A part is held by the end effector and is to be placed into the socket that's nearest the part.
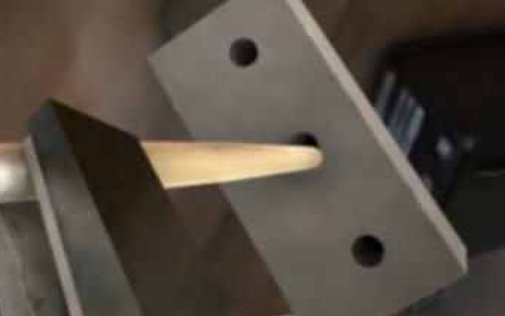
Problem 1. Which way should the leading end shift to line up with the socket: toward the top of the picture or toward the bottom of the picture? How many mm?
up, 2.3 mm

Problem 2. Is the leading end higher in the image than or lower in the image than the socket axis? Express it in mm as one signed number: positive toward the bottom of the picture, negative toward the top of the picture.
2.3

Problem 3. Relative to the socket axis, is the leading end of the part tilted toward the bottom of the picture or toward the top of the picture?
down

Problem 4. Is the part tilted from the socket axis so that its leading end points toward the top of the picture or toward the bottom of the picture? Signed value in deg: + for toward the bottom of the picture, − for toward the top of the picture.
2

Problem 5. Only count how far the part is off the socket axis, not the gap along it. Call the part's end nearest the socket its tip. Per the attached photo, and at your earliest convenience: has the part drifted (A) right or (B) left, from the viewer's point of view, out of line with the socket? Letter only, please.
A

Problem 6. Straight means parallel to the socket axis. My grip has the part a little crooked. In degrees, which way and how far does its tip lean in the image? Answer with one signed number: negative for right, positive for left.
-8°

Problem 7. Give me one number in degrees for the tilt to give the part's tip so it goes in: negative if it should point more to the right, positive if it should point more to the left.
+8°

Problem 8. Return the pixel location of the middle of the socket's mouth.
(302, 147)

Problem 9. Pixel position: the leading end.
(314, 157)

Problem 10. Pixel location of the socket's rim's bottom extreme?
(303, 163)

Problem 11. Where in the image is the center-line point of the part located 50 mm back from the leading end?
(239, 161)

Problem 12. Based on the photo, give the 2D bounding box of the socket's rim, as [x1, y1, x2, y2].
[287, 132, 318, 163]

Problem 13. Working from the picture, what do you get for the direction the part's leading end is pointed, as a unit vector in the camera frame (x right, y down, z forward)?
[0.47, 0.12, 0.87]

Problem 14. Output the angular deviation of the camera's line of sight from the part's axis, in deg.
18°

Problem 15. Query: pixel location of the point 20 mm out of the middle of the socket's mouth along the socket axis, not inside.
(287, 150)

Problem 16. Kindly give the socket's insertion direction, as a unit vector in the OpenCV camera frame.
[0.35, 0.10, 0.93]

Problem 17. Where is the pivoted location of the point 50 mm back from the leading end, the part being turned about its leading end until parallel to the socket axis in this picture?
(270, 169)

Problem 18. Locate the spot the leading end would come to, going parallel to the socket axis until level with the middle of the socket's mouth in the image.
(318, 156)
